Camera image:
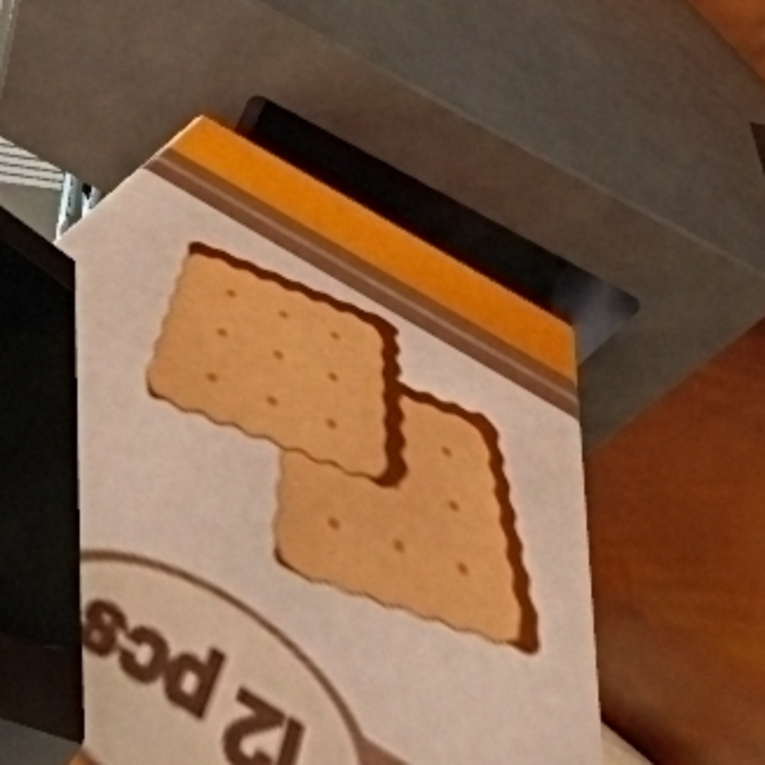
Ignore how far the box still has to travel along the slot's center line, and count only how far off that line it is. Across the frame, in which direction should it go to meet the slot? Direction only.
right

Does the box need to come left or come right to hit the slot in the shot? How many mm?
Right, 5.5 mm

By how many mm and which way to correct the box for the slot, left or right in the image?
5.5 mm right

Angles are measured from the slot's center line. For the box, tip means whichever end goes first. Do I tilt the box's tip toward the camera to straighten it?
Yes.

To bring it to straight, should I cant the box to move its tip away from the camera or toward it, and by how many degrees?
Tip toward the camera, 10°
